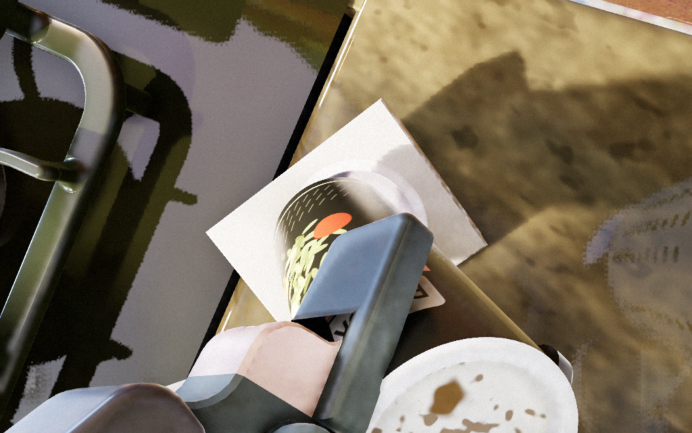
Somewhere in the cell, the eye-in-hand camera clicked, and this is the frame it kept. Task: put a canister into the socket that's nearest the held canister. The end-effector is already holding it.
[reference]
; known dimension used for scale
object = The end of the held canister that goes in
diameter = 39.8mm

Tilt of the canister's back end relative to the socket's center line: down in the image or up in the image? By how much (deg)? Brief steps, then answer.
Leading end at [337, 239]
50 mm back along its center line: [383, 319]
If it were straight, that would be at [313, 296]
The difference has a component of 24.9 px down in the image
At about 4.29 px/mm, that's 24.9 / 4.29 = 5.8 mm
Its back end leans asin(5.8 / 50) = 7° that way, so its leading end points up in the image
=> Down, 7°
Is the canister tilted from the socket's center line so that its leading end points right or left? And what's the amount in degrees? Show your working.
Leading end at [337, 239]
50 mm back along its center line: [383, 319]
If it were straight, that would be at [313, 296]
The difference has a component of 69.2 px right
At about 4.53 px/mm, that's 69.2 / 4.53 = 15.3 mm
Its back end leans asin(15.3 / 50) = 18° that way, so its leading end points left
=> Left, 18°
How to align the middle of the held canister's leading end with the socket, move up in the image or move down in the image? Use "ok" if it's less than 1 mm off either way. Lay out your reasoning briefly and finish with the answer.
Leading end at [337, 239], socket at [357, 229]
Gap along the axis ≈ 19.1 mm
Pushed straight in, it lands at [342, 225]
Its miss has a component of 3.9 px up in the image
Scale that way ≈ 2.86 px/mm
Offset = 3.9 / 2.86 = 1.4 mm
=> Down
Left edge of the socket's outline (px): [298, 228]
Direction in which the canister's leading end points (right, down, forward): [-0.22, -0.32, 0.92]
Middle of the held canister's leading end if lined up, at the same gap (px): [353, 243]
